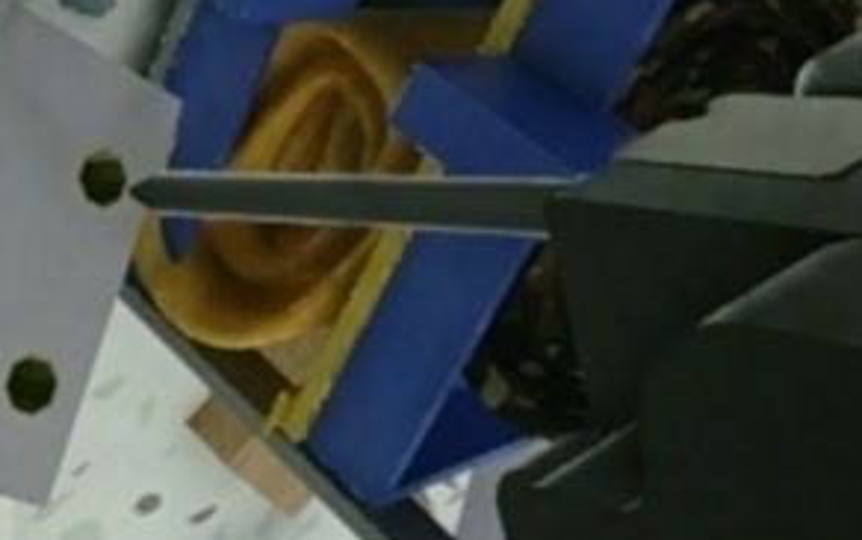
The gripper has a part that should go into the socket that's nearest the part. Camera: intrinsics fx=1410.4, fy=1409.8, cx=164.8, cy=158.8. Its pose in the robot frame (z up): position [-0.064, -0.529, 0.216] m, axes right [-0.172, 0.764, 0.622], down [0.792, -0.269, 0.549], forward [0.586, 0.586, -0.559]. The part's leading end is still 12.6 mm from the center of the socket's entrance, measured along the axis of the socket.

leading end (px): (132, 191)
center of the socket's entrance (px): (103, 178)
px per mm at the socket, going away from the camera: 5.0
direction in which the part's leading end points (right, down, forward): [-0.62, 0.00, 0.79]
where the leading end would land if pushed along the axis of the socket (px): (87, 194)
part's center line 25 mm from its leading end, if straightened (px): (234, 186)

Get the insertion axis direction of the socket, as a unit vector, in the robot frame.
[0.61, 0.00, -0.79]

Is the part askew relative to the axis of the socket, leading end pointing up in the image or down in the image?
up

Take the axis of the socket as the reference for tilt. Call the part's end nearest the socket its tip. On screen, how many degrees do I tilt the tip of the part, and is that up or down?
3°, down

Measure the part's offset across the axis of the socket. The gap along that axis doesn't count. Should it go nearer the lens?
No

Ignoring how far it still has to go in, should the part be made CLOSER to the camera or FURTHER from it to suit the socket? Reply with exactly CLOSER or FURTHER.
FURTHER

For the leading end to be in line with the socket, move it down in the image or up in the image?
up

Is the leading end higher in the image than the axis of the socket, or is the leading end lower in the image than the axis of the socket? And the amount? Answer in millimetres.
2.5 mm lower

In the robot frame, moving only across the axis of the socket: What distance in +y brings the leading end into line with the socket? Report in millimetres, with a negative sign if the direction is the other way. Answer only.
3.8

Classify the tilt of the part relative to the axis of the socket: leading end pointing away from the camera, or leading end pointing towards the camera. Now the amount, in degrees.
1 degree towards
